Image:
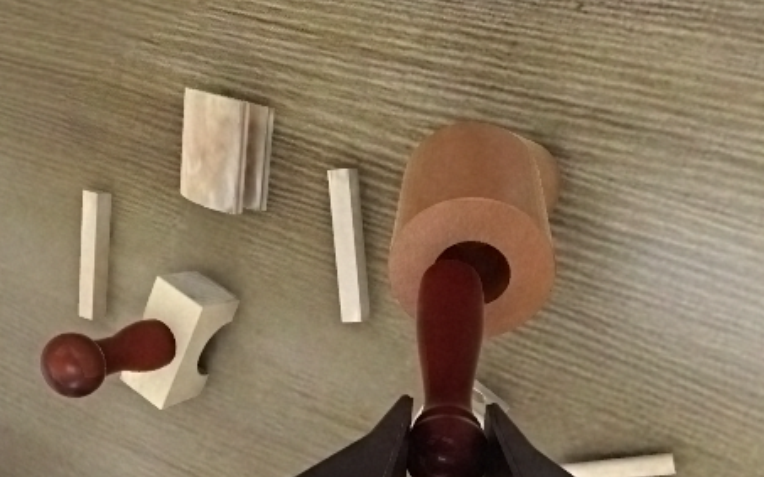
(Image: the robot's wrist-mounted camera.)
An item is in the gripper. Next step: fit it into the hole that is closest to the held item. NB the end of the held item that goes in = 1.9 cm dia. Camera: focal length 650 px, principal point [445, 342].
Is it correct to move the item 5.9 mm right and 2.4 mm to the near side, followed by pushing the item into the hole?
Yes. It's already straight, so go ahead.
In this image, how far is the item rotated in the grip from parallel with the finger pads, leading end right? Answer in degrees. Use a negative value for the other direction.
-0.6
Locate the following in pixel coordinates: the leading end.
[450, 284]
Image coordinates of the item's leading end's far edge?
[450, 308]
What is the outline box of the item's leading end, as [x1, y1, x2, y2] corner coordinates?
[420, 258, 481, 308]
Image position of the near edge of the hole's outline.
[472, 240]
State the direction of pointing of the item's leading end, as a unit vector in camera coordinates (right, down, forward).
[0.03, -0.64, 0.77]
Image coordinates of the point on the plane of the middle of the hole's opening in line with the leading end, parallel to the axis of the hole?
[451, 281]
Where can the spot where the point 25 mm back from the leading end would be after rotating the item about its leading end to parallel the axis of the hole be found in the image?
[448, 338]
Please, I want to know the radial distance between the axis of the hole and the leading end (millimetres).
6.3
